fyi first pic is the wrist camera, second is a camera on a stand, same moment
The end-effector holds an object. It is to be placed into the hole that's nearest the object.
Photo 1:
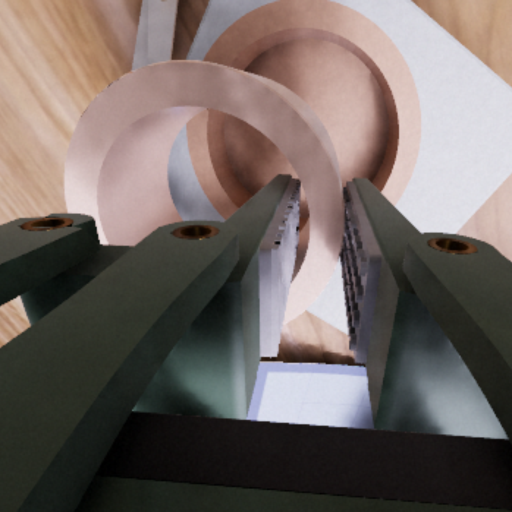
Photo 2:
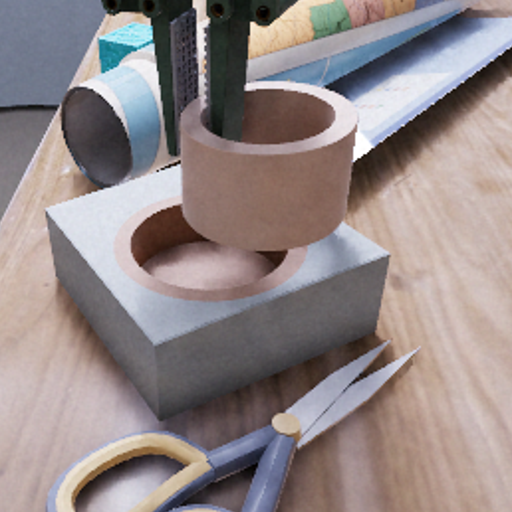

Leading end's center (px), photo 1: (241, 186)
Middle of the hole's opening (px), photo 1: (301, 144)
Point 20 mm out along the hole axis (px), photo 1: (297, 150)
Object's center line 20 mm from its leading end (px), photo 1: (229, 199)
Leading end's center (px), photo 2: (261, 206)
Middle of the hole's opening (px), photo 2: (207, 241)
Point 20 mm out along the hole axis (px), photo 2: (207, 209)
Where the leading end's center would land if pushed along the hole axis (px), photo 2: (259, 237)
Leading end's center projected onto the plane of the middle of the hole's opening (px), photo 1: (250, 177)
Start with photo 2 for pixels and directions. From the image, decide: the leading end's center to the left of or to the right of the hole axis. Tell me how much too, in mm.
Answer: 26 mm right
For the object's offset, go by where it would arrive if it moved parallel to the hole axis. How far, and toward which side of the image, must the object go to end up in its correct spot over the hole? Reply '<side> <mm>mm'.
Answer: left 26mm
